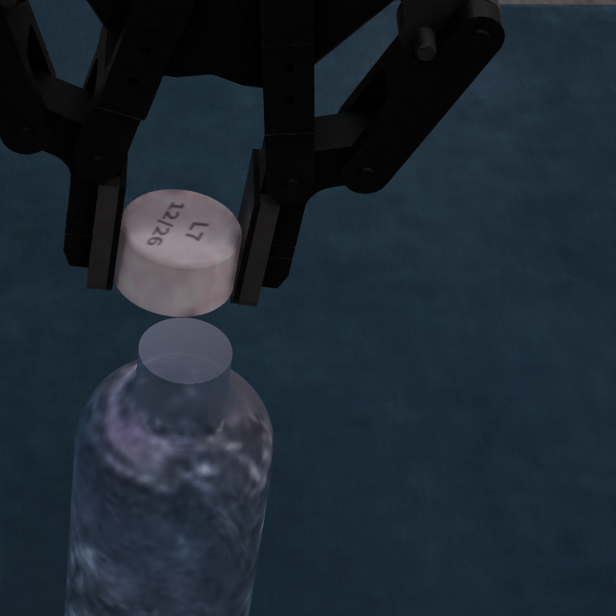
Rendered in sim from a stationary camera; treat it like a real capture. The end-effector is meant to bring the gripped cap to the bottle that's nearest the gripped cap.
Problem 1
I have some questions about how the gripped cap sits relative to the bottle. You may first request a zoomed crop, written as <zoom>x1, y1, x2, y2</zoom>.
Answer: <zoom>20, 160, 340, 480</zoom>
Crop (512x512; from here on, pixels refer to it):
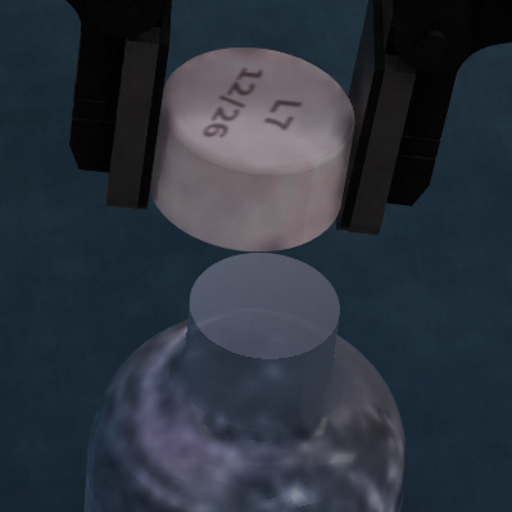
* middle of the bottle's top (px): (264, 304)
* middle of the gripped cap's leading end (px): (245, 187)
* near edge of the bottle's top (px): (259, 358)
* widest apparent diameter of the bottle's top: 149 px
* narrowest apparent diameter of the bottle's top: 104 px
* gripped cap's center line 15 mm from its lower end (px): (256, 117)
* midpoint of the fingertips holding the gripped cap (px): (247, 157)
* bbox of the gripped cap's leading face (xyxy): [147, 125, 341, 252]
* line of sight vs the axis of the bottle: 45.4°
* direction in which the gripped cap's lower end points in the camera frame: [-0.17, 0.75, 0.64]
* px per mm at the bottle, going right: 5.8
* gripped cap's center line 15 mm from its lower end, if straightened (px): (251, 119)
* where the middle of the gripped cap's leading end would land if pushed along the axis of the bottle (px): (232, 322)
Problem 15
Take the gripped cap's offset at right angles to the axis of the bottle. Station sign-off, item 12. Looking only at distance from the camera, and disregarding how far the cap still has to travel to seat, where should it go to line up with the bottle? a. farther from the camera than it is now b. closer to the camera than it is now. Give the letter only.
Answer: a
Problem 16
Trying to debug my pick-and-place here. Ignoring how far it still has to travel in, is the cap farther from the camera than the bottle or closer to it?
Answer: Closer
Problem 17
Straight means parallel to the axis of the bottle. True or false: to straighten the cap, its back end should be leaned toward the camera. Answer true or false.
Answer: true
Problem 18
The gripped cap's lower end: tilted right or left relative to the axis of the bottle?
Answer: left
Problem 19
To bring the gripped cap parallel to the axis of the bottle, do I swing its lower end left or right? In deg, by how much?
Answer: right, 3.1°
